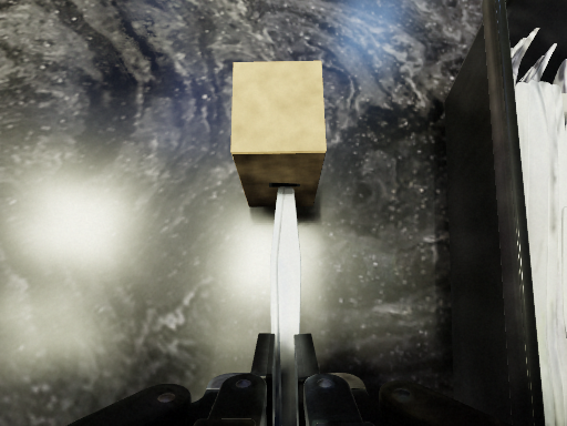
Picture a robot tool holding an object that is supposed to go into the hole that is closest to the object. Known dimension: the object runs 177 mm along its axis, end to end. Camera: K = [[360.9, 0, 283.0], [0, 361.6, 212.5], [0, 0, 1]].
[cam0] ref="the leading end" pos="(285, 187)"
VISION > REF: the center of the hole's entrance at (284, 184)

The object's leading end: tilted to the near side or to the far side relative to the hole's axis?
Far side
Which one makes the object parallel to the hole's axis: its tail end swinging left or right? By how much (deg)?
1.4° right
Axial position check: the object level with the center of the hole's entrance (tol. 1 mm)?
Yes
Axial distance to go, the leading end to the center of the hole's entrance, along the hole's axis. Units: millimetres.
0.8 mm
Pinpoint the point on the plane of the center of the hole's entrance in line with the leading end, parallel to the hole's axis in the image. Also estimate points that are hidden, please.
(285, 185)
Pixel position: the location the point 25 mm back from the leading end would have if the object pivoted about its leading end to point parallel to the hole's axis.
(286, 241)
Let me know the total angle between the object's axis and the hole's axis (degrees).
9.0
